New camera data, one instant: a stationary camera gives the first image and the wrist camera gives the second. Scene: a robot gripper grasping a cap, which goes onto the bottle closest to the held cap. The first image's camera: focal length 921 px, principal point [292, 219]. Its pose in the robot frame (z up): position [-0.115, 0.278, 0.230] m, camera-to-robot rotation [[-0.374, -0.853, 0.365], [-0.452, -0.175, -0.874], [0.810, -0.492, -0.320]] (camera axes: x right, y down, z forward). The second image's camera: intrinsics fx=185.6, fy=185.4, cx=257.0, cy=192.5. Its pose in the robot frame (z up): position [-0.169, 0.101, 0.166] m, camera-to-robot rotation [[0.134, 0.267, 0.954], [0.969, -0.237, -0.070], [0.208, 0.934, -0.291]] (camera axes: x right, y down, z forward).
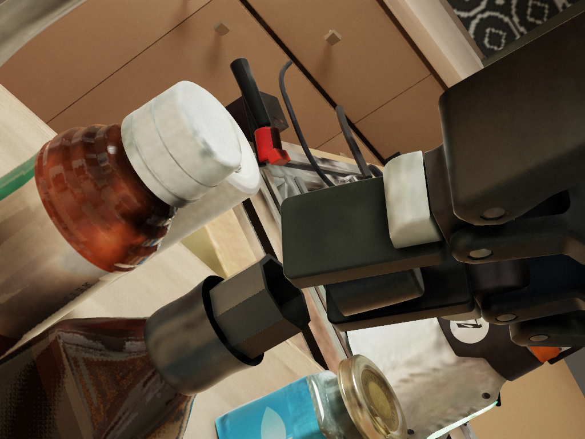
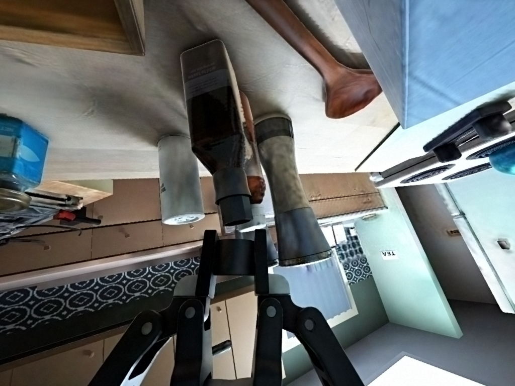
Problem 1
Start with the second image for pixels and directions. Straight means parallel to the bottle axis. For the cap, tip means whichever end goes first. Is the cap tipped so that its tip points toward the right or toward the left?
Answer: Its tip points toward the right.
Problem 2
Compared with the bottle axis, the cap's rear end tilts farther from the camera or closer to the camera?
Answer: Closer
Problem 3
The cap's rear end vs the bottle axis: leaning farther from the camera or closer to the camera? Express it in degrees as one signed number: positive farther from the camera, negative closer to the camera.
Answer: -5
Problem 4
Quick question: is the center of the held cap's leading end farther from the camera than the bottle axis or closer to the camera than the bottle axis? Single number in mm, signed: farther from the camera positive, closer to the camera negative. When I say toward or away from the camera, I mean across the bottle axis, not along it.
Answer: 1.6
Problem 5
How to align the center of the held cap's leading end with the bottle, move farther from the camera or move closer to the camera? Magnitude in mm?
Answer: Closer, 1.6 mm
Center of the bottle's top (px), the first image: [285, 291]
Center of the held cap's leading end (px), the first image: [329, 266]
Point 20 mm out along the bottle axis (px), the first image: [351, 252]
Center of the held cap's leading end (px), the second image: [236, 242]
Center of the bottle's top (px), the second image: [237, 222]
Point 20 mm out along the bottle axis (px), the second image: [243, 253]
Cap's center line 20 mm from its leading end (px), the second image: [234, 275]
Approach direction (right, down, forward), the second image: [-0.21, -0.93, 0.29]
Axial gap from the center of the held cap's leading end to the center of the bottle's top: 12.2 mm
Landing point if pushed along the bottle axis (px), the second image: [233, 224]
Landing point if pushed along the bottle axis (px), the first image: [290, 289]
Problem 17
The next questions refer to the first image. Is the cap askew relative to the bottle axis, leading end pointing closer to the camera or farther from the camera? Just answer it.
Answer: Closer
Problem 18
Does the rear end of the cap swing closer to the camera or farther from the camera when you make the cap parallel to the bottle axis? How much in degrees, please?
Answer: Closer, 8°
